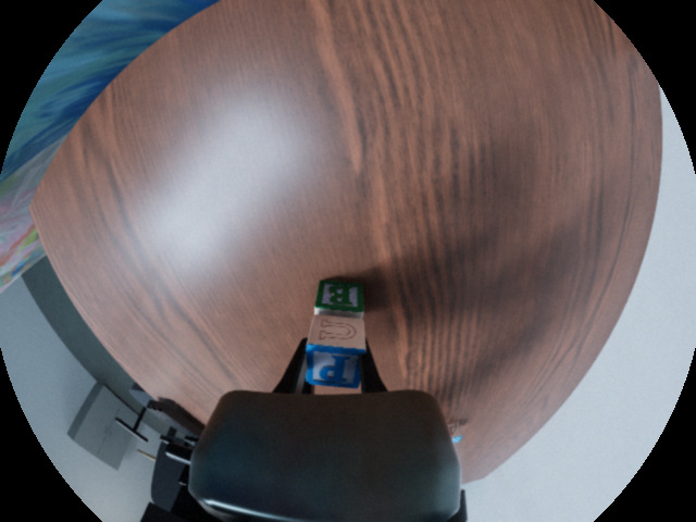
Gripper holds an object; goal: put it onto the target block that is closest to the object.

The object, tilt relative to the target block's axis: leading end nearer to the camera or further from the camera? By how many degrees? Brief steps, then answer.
If it were straight, the object would be seen about 47° from end-on
It's seen about 37° from end-on
Its tail end leans 47 - 37 = 10° nearer to the camera, so its leading end points further from the camera
Answer: 10° further

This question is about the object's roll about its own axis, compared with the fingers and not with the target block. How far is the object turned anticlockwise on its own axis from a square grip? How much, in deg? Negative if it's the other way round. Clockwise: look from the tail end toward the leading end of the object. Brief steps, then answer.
Across its leading end, its midline runs from (312, 333) to (360, 338)
Square in the fingers, that would run from (313, 336) to (360, 334)
So it's rolled about 11° clockwise
Answer: -11

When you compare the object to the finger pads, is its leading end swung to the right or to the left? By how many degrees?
0°

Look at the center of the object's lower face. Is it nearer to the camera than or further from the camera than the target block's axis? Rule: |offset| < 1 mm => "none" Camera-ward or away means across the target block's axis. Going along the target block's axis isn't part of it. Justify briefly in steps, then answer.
Leading end at (336, 335), target block at (337, 326)
Gap along the axis ≈ 5.1 mm
Pushed straight on, it lands at (337, 330)
Its miss has a component of 3.3 px further from the camera
Scale that way ≈ 1.08 px/mm
Offset = 3.3 / 1.08 = 3.1 mm
Answer: Further

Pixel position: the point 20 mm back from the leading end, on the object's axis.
(335, 356)

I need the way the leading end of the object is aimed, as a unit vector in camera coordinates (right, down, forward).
[0.01, -0.33, 0.94]
